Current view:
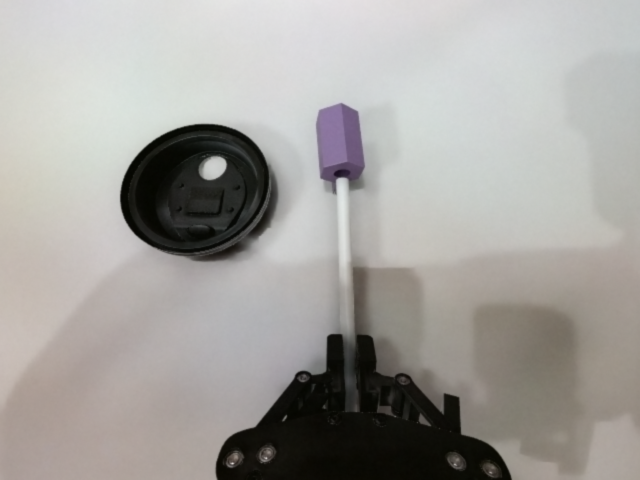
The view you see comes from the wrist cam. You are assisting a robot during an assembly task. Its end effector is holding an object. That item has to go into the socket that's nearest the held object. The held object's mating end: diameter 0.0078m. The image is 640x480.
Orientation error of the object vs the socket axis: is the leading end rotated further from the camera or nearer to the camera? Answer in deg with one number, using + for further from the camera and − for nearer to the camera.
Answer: +1

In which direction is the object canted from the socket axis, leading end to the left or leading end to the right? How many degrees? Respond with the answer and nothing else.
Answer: right, 4 deg

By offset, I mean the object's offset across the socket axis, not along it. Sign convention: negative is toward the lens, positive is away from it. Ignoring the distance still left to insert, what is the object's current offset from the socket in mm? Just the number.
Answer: 7.2

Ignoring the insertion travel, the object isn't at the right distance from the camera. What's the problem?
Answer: It's too far from the camera.
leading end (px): (342, 180)
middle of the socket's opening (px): (342, 173)
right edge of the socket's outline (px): (350, 172)
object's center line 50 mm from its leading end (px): (344, 260)
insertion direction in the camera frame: [-0.07, -0.96, 0.28]
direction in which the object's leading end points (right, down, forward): [0.00, -0.96, 0.29]
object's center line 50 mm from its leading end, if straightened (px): (350, 260)
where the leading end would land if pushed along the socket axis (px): (342, 178)
